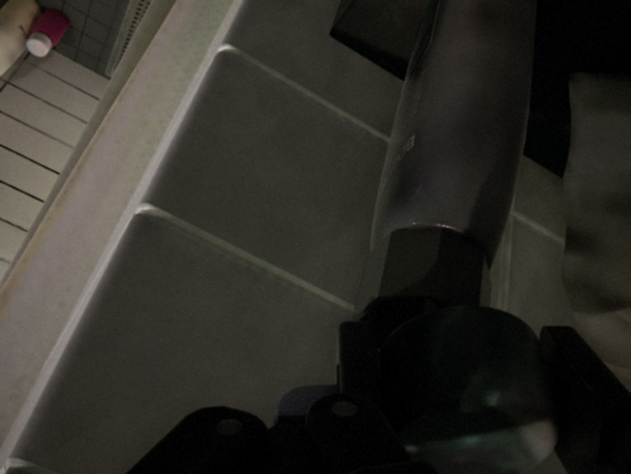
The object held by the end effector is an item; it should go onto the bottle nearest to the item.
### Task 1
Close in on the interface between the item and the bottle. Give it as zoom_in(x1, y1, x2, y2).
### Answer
zoom_in(241, 84, 631, 474)
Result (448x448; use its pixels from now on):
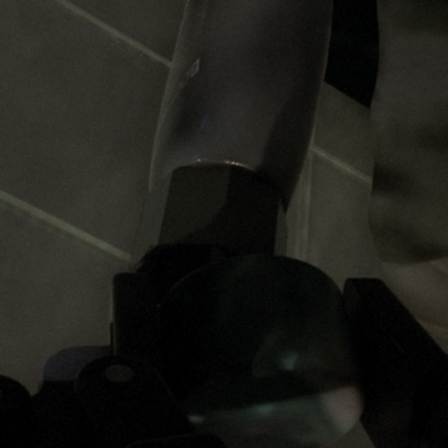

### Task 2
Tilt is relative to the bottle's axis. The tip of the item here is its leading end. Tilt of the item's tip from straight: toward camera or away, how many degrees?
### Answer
Away, 4°

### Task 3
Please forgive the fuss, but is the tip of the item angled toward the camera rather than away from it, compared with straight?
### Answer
No

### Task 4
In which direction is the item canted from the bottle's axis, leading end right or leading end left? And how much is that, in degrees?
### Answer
13° left

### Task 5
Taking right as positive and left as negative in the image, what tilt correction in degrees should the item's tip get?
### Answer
13°

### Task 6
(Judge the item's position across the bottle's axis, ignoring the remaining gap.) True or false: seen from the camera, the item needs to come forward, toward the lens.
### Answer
False

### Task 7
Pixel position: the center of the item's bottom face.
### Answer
(247, 308)

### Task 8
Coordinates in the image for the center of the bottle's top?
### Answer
(205, 287)

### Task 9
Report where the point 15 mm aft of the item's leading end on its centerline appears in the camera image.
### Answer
(258, 377)

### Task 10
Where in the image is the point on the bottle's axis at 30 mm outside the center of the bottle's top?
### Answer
(183, 426)

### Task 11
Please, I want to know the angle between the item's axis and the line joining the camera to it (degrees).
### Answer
56

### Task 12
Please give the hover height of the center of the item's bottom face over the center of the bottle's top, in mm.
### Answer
5.5

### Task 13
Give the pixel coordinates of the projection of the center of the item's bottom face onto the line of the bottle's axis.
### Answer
(201, 310)

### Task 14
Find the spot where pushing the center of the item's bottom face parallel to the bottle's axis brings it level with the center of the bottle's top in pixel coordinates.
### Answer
(250, 284)

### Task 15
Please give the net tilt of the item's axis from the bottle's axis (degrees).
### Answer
13
